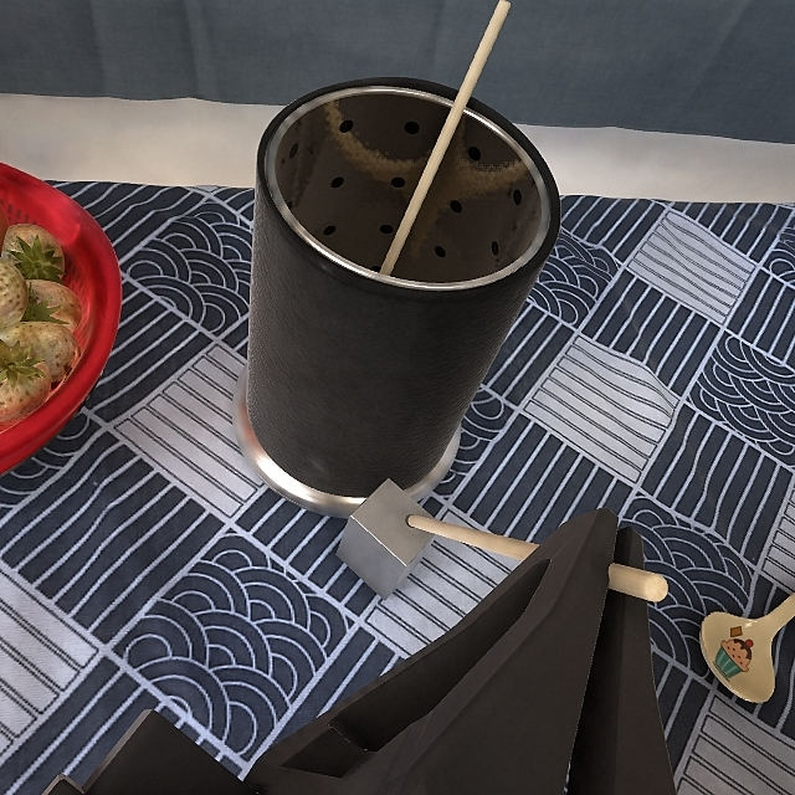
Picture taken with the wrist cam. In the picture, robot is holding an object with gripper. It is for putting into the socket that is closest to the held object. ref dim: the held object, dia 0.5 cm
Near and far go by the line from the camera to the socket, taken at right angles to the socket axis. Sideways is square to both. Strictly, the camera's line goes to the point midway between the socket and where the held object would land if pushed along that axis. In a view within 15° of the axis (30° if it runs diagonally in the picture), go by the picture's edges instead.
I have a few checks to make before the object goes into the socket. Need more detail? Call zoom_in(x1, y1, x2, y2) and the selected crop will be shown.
zoom_in(370, 430, 500, 560)
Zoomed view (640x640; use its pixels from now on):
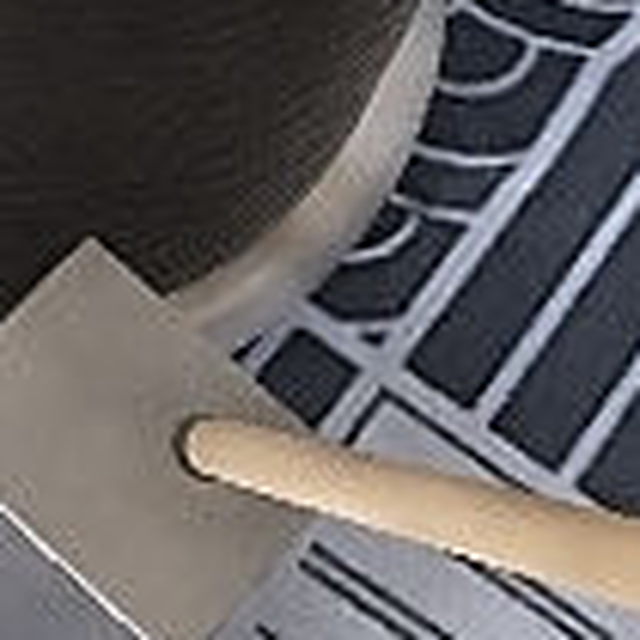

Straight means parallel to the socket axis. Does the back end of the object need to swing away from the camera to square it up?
Yes

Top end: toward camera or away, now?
toward

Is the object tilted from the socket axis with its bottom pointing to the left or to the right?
Left

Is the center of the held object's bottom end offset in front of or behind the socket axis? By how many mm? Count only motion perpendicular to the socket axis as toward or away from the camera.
0.1 mm in front

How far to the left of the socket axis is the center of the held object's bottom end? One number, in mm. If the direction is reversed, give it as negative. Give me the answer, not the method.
-0.4
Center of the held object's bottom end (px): (212, 446)
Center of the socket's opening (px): (206, 446)
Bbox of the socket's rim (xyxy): [171, 412, 242, 481]
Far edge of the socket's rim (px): (223, 417)
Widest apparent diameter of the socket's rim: 74 px
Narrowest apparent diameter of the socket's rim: 66 px
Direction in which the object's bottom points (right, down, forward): [-0.17, 0.11, 0.98]
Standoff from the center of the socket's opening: 1.0 mm
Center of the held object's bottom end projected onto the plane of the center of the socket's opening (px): (210, 450)
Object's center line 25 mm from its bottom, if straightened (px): (277, 329)
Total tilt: 25°
